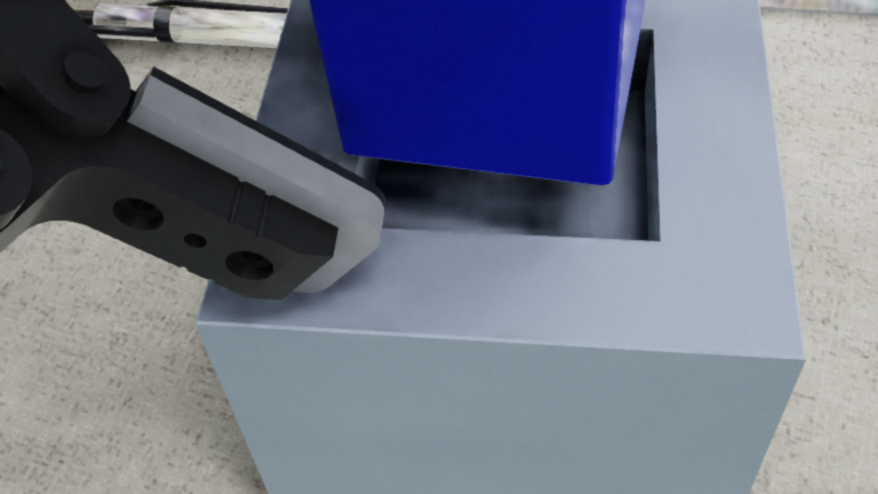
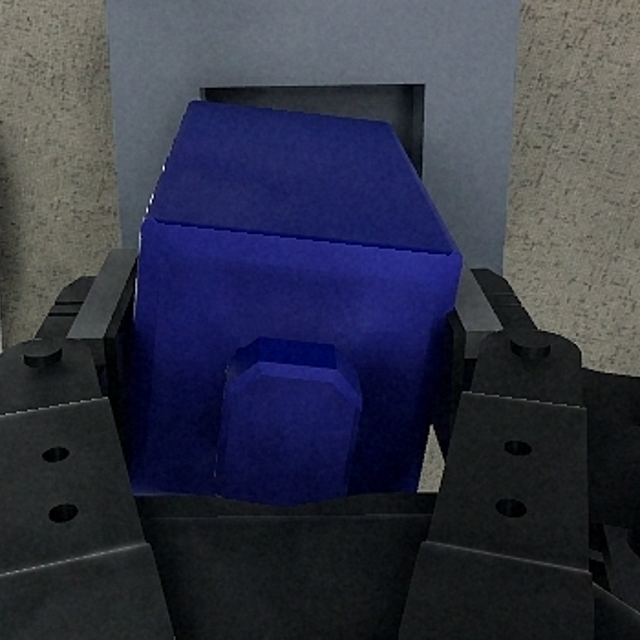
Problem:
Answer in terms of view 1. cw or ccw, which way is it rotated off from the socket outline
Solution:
cw
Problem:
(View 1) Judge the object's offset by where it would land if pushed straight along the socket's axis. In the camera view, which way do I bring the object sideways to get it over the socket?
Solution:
To the right
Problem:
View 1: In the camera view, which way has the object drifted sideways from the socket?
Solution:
To the left
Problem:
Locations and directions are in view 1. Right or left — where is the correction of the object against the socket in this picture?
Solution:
Right
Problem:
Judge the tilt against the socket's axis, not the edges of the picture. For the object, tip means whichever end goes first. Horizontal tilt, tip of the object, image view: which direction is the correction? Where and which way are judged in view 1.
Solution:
Left
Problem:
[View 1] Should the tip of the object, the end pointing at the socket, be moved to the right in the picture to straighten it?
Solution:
No
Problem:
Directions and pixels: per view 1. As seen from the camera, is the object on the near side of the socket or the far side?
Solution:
far
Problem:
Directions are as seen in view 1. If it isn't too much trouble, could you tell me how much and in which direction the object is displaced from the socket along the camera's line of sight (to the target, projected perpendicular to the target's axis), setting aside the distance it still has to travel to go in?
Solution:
7.9 mm away from the camera
